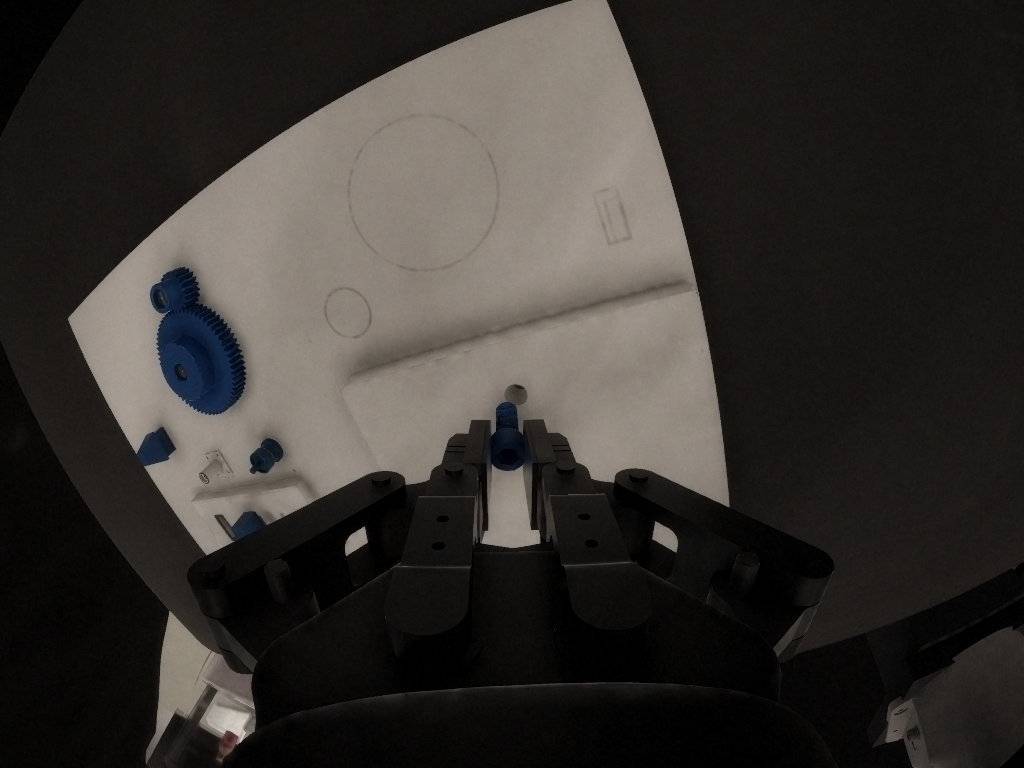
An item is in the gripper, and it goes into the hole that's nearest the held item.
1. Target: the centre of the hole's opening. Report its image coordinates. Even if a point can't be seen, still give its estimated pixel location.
(515, 395)
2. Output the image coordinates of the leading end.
(506, 410)
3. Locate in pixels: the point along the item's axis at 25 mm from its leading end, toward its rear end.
(507, 450)
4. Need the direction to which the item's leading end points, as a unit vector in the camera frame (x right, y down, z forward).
[-0.02, -0.50, 0.87]
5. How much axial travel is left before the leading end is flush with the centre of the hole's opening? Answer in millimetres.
4 mm
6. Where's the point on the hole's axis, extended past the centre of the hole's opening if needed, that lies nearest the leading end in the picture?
(514, 400)
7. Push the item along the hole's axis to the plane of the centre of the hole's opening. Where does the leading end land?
(508, 404)
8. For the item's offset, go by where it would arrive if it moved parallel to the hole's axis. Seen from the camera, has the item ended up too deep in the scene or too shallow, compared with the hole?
Too deep
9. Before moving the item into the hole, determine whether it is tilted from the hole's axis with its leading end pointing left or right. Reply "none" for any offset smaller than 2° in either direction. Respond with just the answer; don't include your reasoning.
Left
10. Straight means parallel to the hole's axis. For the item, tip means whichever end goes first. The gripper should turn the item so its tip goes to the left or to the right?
So the tip goes to the right.
